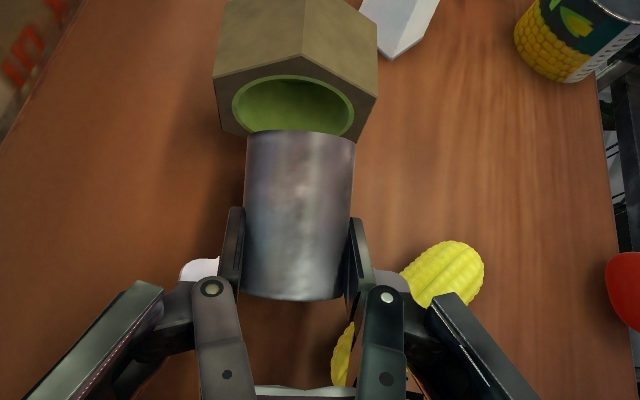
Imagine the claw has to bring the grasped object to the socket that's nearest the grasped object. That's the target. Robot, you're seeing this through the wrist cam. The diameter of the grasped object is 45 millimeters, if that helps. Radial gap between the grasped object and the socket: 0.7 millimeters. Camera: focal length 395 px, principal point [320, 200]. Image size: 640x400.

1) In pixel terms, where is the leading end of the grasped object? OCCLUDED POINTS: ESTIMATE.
[302, 142]

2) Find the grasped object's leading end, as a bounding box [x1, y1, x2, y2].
[247, 129, 356, 153]

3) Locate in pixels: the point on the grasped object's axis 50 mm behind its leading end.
[292, 263]

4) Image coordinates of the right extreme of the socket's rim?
[348, 119]

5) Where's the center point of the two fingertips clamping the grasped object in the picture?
[294, 228]

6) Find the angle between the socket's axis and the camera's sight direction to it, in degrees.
56.3 degrees

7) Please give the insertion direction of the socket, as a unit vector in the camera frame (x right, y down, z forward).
[0.04, -0.93, 0.37]

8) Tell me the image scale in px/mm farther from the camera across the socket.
1.4

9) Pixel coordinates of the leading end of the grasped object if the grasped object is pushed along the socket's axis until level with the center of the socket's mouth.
[303, 121]

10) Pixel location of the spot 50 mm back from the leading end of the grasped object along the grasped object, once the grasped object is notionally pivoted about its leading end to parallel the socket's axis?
[294, 260]

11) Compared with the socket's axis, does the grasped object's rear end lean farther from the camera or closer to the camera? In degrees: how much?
farther, 18.5 degrees

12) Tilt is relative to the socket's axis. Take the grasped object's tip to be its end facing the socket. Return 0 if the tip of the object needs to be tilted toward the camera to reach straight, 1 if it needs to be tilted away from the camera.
1

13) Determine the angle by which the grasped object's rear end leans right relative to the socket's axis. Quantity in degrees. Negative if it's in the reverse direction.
-0.6

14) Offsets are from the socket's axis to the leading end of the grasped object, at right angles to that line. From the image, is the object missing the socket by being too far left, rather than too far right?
No

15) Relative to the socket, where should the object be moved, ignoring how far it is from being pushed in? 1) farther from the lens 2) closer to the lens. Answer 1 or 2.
2

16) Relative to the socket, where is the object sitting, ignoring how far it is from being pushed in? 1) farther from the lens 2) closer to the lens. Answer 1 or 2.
1
